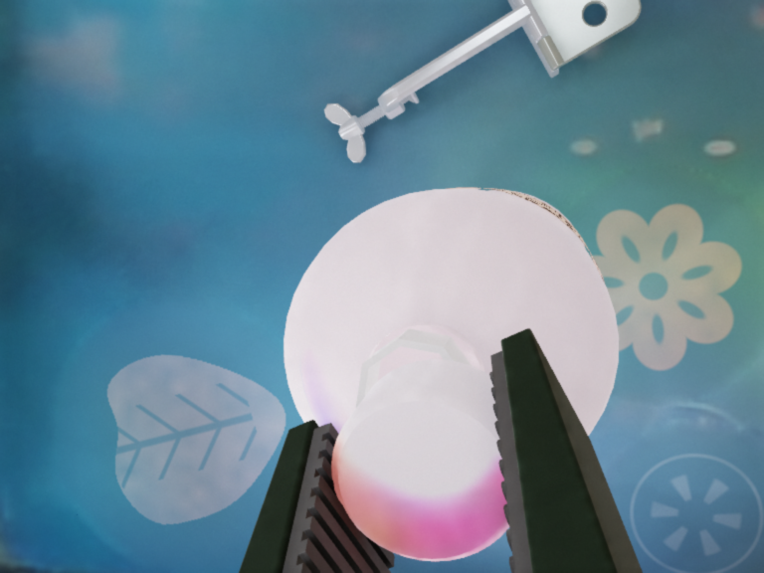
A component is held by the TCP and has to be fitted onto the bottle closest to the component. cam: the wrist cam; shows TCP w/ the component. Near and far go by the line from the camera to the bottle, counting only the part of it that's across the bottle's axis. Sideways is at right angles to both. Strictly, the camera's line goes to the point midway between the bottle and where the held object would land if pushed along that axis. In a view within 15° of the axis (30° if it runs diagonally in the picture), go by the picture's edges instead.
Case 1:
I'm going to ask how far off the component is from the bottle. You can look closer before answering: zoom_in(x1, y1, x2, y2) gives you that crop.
zoom_in(310, 263, 620, 573)
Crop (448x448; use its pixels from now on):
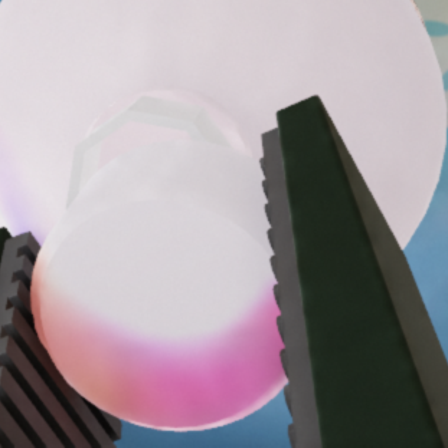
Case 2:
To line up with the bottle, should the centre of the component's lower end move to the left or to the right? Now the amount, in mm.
7.8 mm left
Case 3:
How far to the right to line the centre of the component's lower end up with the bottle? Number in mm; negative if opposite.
-7.8
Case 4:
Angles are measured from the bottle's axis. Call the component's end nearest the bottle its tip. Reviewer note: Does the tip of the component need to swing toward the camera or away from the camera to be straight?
The tip needs to swing 4° away from the camera.
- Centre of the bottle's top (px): [147, 192]
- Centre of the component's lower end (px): [187, 255]
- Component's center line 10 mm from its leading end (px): [173, 290]
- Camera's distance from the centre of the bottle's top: 15.8 cm
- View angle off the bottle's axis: 16 degrees
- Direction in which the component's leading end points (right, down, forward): [0.21, -0.18, 0.96]
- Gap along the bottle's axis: 24.9 mm
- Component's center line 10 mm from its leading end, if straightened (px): [175, 283]
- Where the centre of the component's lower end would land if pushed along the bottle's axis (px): [212, 201]
